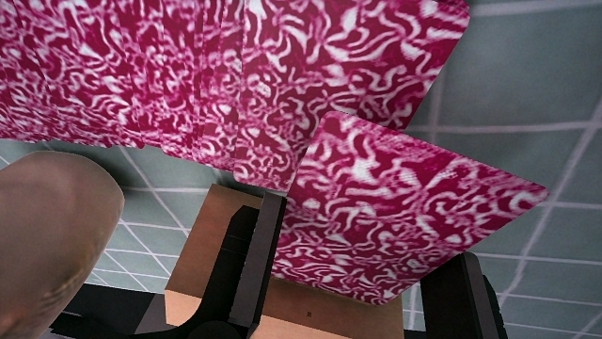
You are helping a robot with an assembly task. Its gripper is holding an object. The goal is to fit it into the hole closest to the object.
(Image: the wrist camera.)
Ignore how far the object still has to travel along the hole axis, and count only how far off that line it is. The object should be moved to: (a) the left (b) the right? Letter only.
a

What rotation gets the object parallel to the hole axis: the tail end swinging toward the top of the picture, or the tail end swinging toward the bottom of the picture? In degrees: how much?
0 degrees

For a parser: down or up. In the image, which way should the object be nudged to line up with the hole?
up

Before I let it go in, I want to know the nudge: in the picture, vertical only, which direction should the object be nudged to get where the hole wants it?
Up
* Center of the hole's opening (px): (313, 286)
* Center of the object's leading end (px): (318, 288)
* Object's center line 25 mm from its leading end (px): (341, 263)
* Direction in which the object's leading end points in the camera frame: [-0.29, 0.62, 0.73]
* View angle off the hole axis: 27 degrees
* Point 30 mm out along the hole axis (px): (339, 257)
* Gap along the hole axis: 2.8 mm
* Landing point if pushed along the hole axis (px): (316, 290)
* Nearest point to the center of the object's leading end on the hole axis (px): (315, 284)
